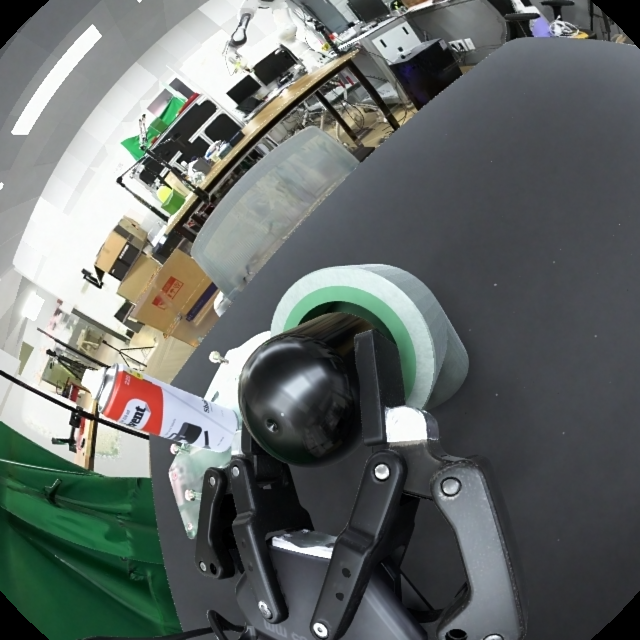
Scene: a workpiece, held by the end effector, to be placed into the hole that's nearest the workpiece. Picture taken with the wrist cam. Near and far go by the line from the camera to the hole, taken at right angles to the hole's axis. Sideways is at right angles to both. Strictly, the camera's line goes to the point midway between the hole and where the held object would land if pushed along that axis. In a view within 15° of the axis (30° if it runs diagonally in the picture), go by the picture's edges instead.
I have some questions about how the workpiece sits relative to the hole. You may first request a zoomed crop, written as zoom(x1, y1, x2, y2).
zoom(260, 240, 470, 450)
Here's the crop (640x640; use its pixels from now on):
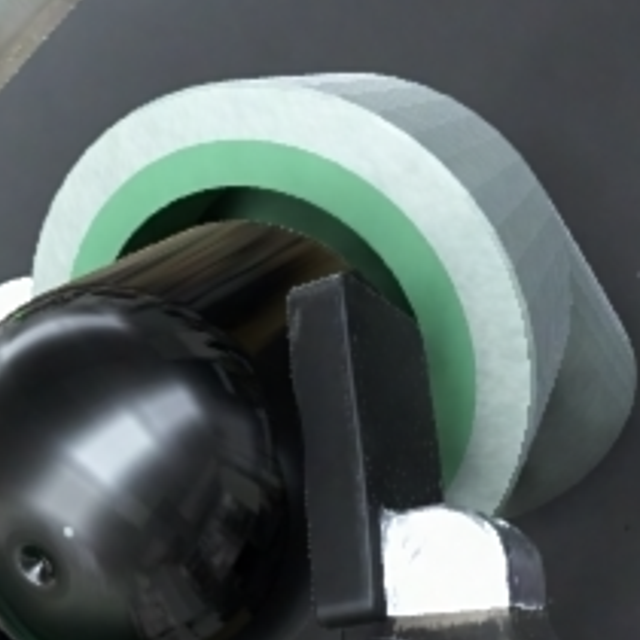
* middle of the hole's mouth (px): [249, 370]
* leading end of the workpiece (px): [252, 393]
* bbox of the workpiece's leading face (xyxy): [106, 220, 423, 547]
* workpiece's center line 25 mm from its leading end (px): [170, 460]
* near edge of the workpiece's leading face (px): [383, 295]
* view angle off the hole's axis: 33°
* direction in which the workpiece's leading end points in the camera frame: [0.49, -0.20, 0.85]
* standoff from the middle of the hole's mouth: 0.30 cm
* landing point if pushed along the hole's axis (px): [260, 387]
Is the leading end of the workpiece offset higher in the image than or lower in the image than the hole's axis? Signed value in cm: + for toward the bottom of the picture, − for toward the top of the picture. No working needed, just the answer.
0.32
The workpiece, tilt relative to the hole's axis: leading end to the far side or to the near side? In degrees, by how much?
far side, 1°
